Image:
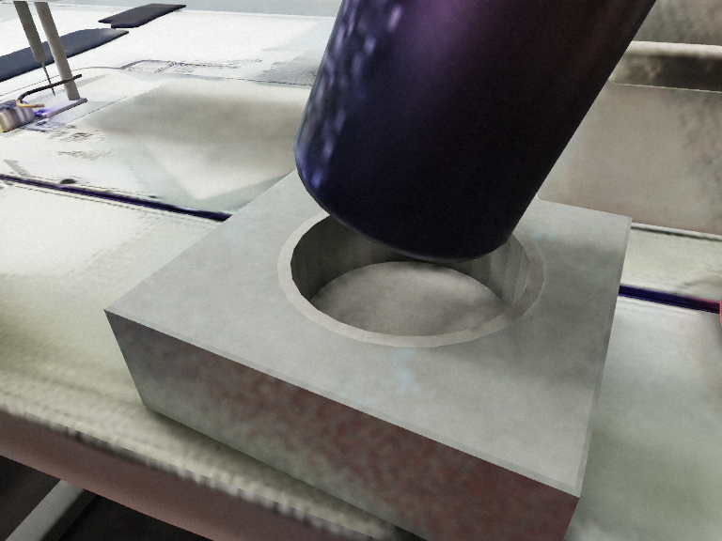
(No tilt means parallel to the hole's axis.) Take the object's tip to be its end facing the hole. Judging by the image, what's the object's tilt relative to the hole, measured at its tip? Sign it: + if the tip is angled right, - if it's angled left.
-22°
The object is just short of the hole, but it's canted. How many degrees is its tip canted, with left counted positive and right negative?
+22°
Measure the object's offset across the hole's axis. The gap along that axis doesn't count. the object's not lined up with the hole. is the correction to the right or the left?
to the right
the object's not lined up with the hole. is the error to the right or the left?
to the left
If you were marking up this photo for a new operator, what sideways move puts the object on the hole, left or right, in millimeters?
Right, 2.5 mm
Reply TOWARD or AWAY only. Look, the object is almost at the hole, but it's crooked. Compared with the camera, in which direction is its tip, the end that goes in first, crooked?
AWAY
